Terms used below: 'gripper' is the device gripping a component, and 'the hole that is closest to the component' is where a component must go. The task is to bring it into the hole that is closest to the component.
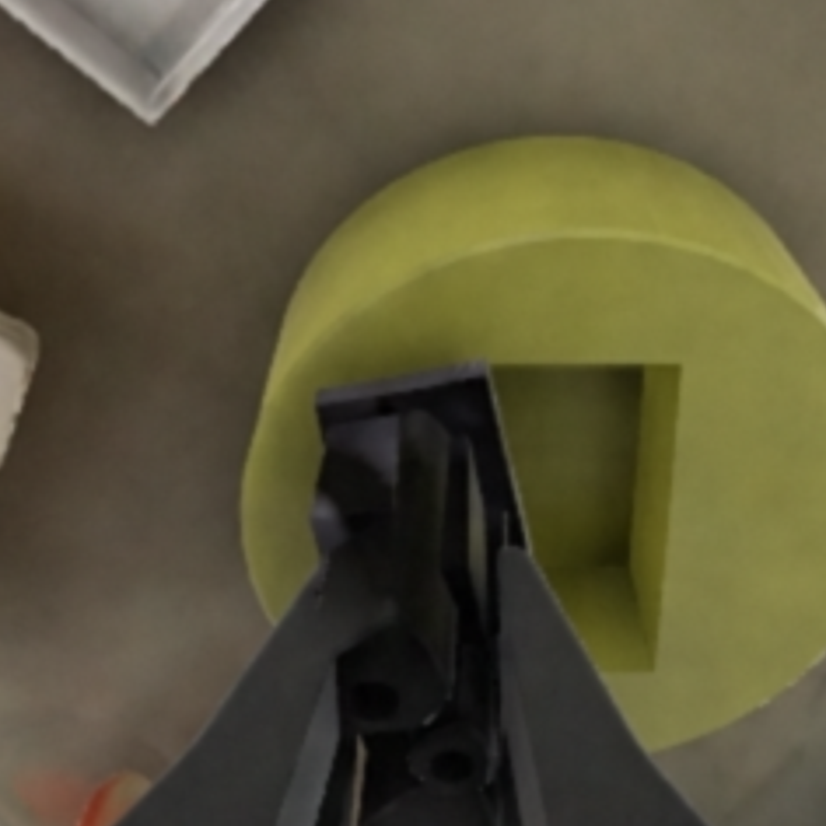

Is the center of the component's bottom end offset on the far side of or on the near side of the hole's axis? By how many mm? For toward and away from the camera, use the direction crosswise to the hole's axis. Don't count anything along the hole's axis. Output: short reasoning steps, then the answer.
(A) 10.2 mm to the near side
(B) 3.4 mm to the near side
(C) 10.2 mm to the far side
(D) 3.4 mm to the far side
Leading end at [439, 523], hole at [572, 528]
Gap along the axis ≈ 1.1 mm
Pushed straight in, it lands at [439, 516]
Its miss has a component of 24.5 px to the near side
Scale that way ≈ 7.2 px/mm
Offset = 24.5 / 7.2 = 3.4 mm
Final answer: B
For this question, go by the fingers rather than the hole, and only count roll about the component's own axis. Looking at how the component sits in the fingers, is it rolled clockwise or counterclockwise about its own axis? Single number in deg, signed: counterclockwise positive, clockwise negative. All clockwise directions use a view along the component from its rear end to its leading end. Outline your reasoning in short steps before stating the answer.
Across its leading end, its midline runs from [356, 538] to [522, 508]
Square in the fingers, that would run from [353, 525] to [523, 522]
So it's rolled about 12° counterclockwise
Final answer: 12
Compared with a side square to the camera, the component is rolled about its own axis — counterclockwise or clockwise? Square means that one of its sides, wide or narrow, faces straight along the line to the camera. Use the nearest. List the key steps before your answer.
Across its leading end, its midline runs from [356, 538] to [522, 508]
Square to the camera, that would run from [353, 525] to [523, 521]
So it's rolled about 11° counterclockwise
Final answer: counterclockwise
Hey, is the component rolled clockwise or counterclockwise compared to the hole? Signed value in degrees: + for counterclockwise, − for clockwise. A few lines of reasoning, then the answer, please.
Across its leading end, its midline runs from [356, 538] to [522, 508]
Matched to the hole, that would run from [353, 524] to [523, 522]
So it's rolled about 12° counterclockwise
Final answer: 12
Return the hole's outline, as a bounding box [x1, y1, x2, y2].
[473, 363, 684, 675]
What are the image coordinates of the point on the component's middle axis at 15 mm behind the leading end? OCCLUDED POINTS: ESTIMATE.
[440, 641]
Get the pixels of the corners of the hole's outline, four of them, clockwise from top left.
[480, 364], [684, 363], [654, 672], [473, 675]
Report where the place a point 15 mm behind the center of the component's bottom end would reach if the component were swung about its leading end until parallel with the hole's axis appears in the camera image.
[439, 640]
